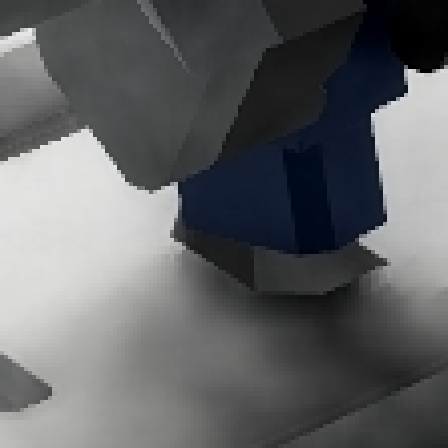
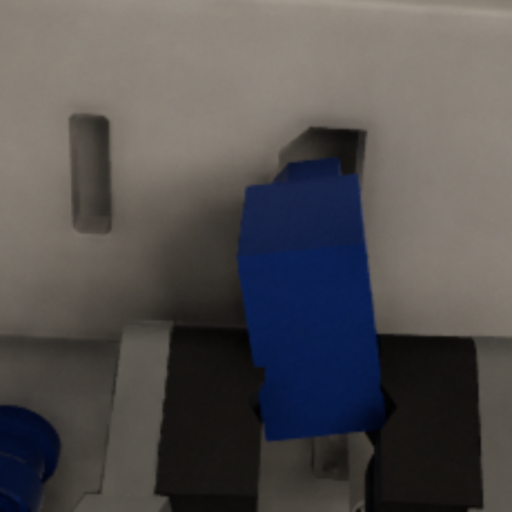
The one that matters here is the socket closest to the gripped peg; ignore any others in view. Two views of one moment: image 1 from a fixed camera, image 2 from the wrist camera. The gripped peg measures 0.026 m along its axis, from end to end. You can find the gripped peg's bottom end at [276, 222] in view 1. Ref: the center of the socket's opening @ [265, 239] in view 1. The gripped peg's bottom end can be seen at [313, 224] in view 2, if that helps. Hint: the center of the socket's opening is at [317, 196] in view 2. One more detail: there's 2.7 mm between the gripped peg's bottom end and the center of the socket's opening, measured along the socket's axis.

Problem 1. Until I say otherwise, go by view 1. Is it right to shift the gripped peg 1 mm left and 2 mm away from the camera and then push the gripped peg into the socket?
No. Tilt the gripped peg's rear end 4 degrees right and 7 degrees towards the camera, pivoting on its leading end. Then make that move, and slide it straight in.

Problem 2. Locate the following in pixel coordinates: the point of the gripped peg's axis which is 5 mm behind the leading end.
[266, 163]

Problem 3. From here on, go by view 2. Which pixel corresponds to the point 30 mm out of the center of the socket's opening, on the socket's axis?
[315, 365]

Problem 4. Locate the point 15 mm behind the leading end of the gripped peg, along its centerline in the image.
[313, 287]

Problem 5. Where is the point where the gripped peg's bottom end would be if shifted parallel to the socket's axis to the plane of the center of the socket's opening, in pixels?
[313, 211]

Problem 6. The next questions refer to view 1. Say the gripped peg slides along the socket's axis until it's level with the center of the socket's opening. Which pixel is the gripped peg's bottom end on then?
[278, 251]

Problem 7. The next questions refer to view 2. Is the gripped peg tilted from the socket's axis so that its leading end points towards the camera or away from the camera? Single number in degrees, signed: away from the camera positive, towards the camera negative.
+8

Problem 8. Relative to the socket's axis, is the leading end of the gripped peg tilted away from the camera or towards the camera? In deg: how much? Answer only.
8 degrees away
